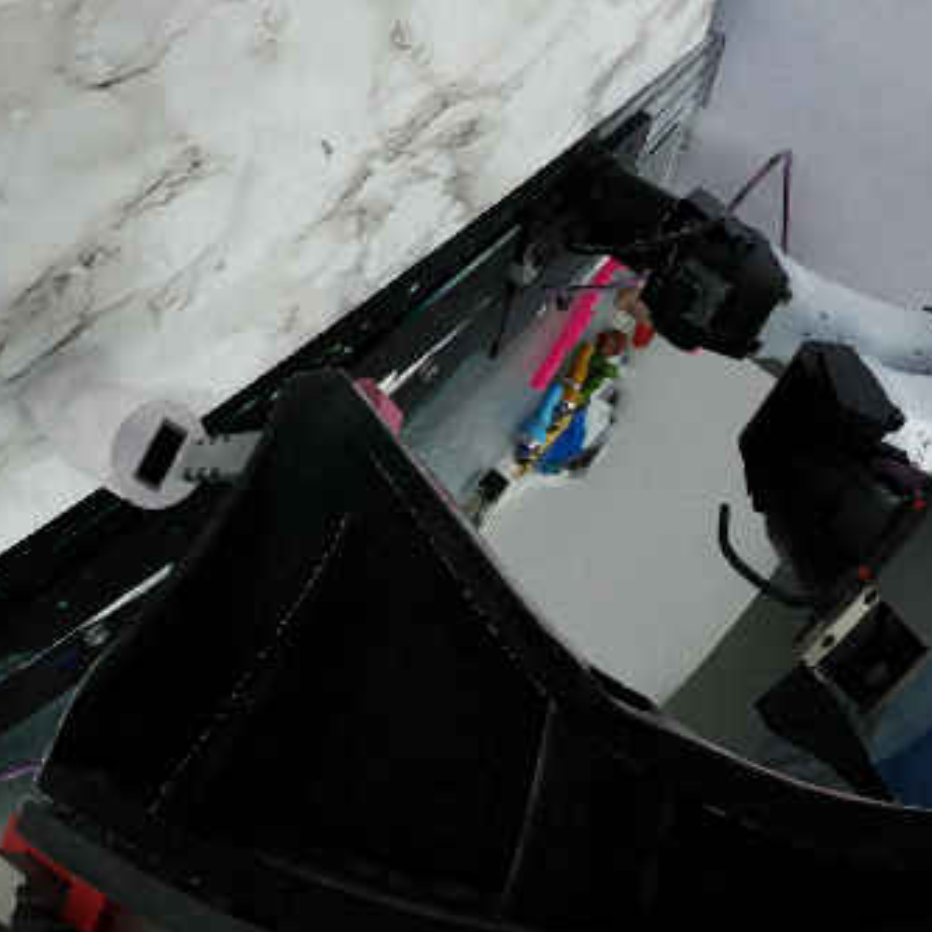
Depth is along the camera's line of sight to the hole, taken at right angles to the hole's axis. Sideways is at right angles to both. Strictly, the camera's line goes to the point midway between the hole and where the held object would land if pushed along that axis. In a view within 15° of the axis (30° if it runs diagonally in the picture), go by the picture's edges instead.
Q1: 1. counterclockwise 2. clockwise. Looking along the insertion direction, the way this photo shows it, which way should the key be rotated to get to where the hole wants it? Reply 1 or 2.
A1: 1

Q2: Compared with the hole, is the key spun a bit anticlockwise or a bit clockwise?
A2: clockwise

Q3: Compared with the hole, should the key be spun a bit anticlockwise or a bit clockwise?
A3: anticlockwise

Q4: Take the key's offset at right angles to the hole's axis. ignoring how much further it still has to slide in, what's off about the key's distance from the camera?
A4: it's too close

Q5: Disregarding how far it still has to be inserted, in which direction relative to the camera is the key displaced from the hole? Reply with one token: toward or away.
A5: toward

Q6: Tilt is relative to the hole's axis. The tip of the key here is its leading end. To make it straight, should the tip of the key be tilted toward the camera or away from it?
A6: The tip should be tilted 6.1° away from the camera.

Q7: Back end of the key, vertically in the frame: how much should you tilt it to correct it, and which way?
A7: 17.3°, down

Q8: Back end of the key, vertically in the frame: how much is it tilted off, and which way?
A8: 17.3°, up

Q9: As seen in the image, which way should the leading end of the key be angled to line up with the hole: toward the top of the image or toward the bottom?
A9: top
